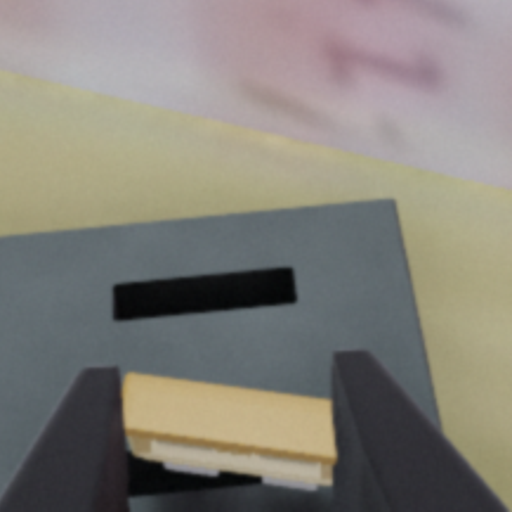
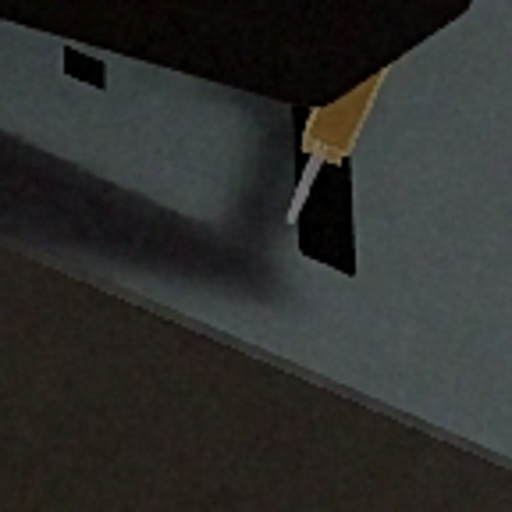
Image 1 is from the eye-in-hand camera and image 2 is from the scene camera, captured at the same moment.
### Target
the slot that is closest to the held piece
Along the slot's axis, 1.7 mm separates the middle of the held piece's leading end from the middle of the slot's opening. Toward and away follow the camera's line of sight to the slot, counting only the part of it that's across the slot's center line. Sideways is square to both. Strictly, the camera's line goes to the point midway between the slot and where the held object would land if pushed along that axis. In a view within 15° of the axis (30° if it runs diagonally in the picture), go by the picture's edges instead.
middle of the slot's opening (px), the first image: (215, 465)
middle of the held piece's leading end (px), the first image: (240, 476)
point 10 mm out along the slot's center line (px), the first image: (208, 411)
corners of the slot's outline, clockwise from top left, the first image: (113, 452), (314, 432), (320, 477), (114, 499)
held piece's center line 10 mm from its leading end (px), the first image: (236, 444)
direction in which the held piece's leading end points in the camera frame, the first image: [0.04, 0.62, 0.79]
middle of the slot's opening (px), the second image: (323, 176)
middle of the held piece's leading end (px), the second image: (309, 167)
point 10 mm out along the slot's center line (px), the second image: (401, 71)
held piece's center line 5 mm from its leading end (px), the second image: (335, 109)
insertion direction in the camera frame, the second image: [-0.51, 0.67, 0.54]
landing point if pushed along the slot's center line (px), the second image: (296, 184)
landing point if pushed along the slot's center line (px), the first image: (241, 485)

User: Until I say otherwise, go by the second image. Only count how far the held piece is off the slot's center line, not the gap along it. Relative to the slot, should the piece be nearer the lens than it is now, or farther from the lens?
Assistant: Farther

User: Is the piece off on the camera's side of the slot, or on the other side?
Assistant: the camera's side

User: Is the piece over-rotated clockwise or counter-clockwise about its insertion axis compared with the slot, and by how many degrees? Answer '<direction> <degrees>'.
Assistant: clockwise 13

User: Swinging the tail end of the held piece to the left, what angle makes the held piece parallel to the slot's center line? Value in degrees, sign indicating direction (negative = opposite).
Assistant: -10

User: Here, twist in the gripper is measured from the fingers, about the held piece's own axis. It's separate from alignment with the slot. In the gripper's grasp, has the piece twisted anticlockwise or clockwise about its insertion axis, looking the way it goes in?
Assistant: Clockwise

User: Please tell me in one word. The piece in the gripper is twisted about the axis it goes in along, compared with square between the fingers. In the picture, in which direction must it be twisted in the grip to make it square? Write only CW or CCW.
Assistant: CCW

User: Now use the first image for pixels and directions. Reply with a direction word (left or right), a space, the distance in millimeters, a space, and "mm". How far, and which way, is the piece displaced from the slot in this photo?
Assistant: right 2.1 mm

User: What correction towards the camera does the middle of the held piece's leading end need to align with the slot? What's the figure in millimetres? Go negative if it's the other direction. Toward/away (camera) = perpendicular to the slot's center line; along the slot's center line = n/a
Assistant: -2.2

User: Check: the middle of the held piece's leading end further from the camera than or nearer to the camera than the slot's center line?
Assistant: nearer
